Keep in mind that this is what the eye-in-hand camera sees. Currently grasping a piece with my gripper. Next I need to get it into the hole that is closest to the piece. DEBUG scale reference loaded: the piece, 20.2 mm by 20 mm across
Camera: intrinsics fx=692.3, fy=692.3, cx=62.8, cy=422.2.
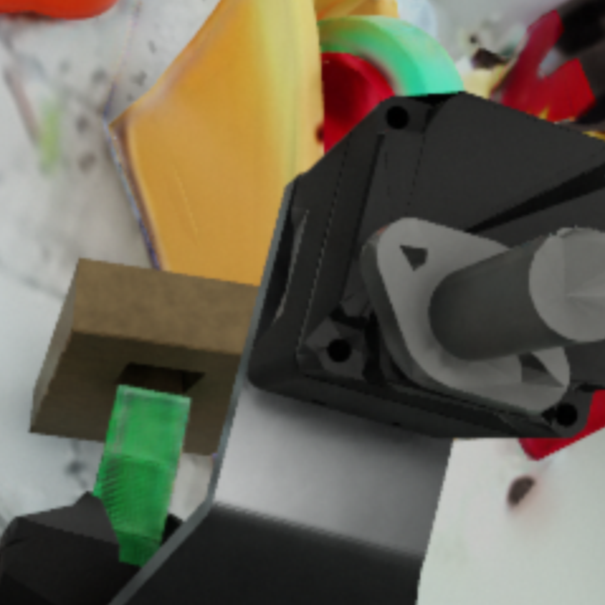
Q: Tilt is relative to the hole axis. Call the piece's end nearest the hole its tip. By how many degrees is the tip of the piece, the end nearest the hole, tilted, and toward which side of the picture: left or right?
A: 8° to the right

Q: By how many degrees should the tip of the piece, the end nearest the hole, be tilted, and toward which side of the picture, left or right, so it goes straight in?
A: 8° to the left

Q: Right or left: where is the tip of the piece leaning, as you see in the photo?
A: right

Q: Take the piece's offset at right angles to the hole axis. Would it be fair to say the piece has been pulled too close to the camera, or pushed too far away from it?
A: pushed

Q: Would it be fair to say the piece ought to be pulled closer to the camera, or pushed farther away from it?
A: pulled
